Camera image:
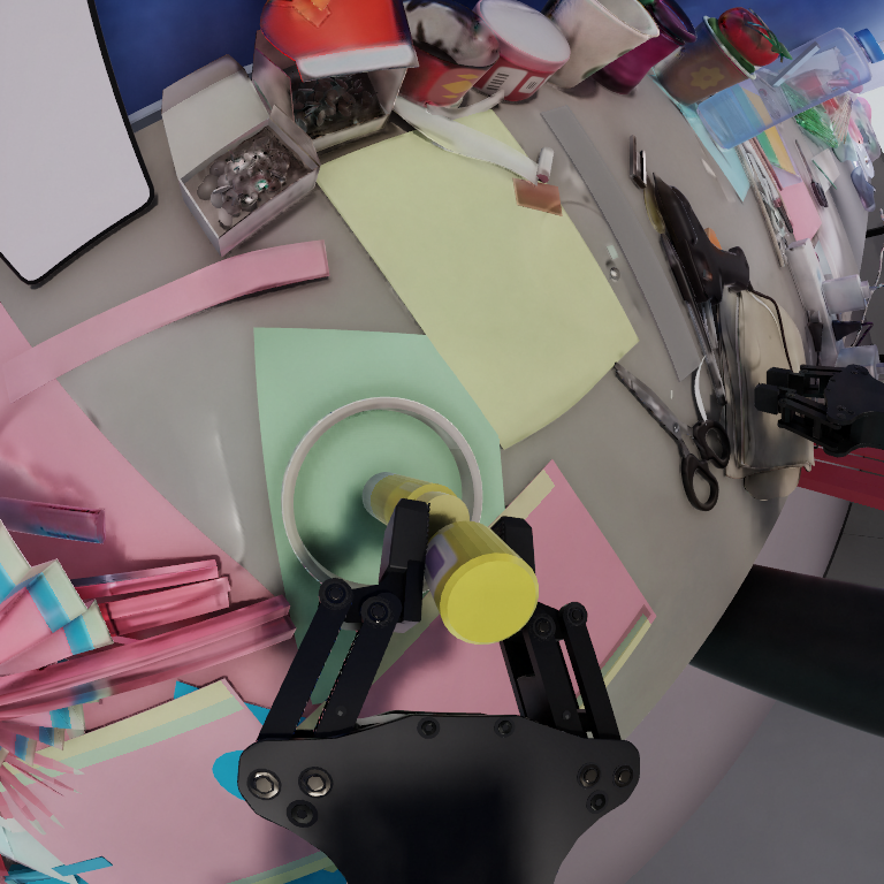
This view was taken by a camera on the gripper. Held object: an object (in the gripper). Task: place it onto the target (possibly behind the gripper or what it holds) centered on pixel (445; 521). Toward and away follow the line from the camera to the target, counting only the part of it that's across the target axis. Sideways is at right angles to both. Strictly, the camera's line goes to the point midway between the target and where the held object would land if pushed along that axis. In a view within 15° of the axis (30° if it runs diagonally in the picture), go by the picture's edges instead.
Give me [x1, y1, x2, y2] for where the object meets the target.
[350, 450, 570, 670]
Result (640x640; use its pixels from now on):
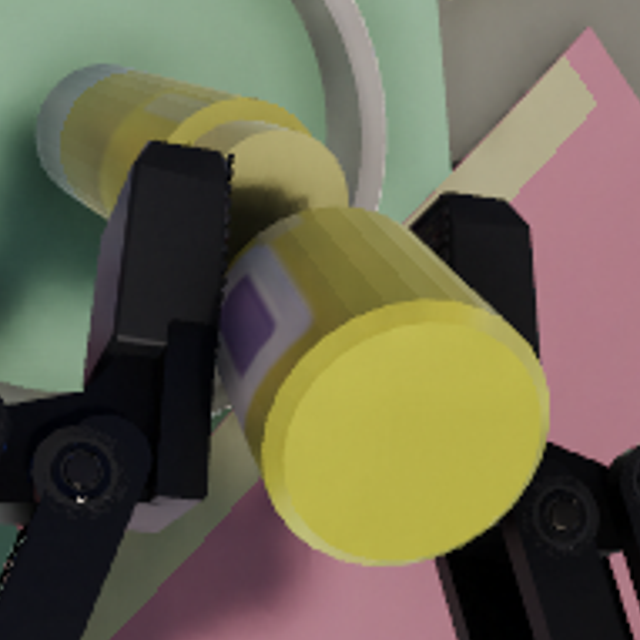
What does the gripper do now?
Swing the object's back end 10° up in the image and 7° farther from the camera, pivoting on its leading end. Move the object 7.3 mm up in the image and 1.4 mm farther from the camera. Then guide it straight on.
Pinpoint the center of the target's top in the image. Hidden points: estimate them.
[276, 208]
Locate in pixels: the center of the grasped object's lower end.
[329, 322]
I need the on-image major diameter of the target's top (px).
159 px
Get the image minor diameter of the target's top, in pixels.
142 px
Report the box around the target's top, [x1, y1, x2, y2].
[201, 130, 348, 286]
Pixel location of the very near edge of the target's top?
[210, 174]
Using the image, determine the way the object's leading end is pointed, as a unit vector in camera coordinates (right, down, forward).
[-0.20, -0.10, 0.97]
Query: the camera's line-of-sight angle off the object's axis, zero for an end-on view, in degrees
26°
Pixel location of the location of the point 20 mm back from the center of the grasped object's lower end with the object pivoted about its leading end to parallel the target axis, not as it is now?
[452, 390]
